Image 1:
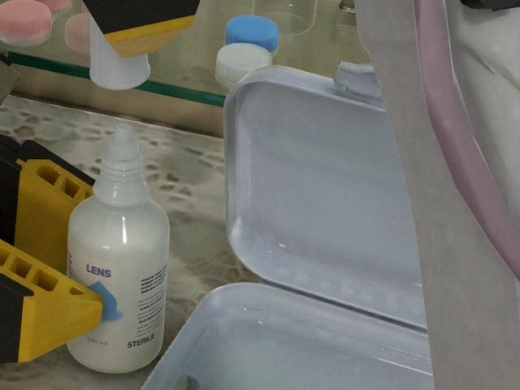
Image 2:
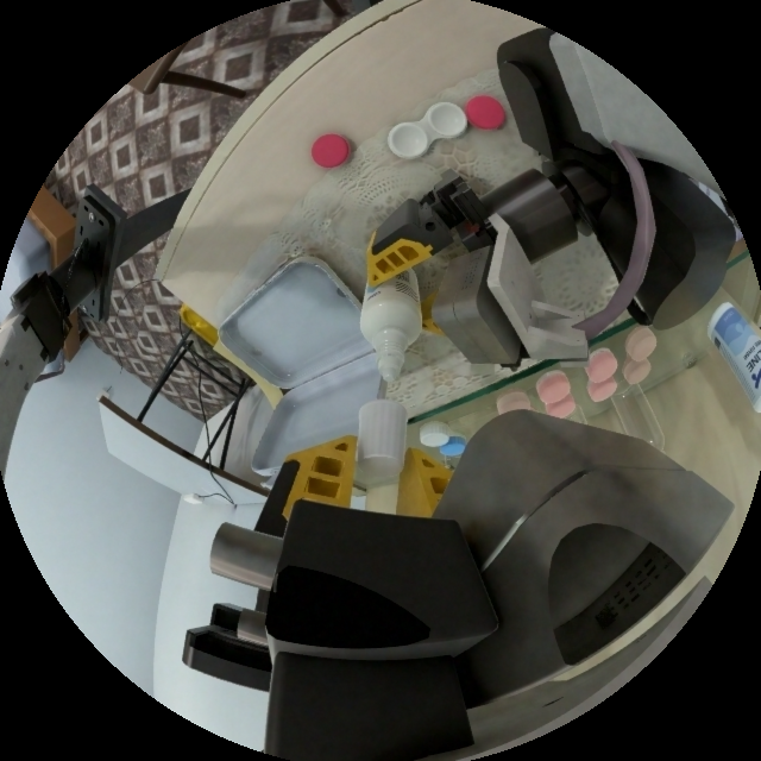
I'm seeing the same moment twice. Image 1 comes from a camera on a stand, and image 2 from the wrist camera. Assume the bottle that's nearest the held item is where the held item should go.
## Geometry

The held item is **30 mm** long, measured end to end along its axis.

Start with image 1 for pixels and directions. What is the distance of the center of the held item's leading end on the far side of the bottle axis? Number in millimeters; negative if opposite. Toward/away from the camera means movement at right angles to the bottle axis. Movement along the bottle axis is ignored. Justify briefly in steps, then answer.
Image 1: leading end at (120, 73), bottle at (123, 126)
Image 2: leading end at (383, 415), bottle at (389, 379)
Let g be the gap along the axis, d the offset away from image 1's camera, and s the offset to the right in image 1
s ≈ -2.1 mm
In image 1 it looks 21.5 mm out along the axis: 0.85 g + 0.53 d = 21.5
In image 2 it looks -2.0 mm across the axis (right is positive): 0.85 d - 0.52 s = -2.0
Solving: g = 27.6 mm, d = -3.6 mm
Answer: -3.6
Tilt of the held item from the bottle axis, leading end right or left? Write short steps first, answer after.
Leading end at (120, 73)
10 mm back along its center line: (118, 53)
If it were straight, that would be at (120, 52)
The difference has a component of 2.4 px left
At about 2.47 px/mm, that's 2.4 / 2.47 = 1.0 mm
Its rear end leans asin(1.0 / 10) = 6° that way, so its leading end points right
Answer: Right
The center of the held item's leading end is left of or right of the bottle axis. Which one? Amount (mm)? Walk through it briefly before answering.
Leading end at (120, 73), bottle at (123, 126)
Gap along the axis ≈ 27.6 mm
Pushed straight on, it lands at (118, 130)
Its miss has a component of 5.0 px left
Scale that way ≈ 2.39 px/mm
Offset = 5.0 / 2.39 = 2.1 mm
Answer: 2.1 mm left
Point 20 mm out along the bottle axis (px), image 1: (124, 85)
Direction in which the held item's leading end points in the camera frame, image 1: [0.02, 0.79, 0.61]
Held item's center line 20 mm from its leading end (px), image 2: (381, 448)
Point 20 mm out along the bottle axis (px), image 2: (387, 407)
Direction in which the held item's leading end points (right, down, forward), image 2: [0.05, -0.68, 0.73]
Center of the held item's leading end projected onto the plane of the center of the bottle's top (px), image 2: (385, 374)
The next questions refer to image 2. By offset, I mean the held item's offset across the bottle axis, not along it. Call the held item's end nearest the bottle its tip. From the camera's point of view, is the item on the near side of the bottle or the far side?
The near side.
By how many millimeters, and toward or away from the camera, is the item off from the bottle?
3.7 mm toward the camera.
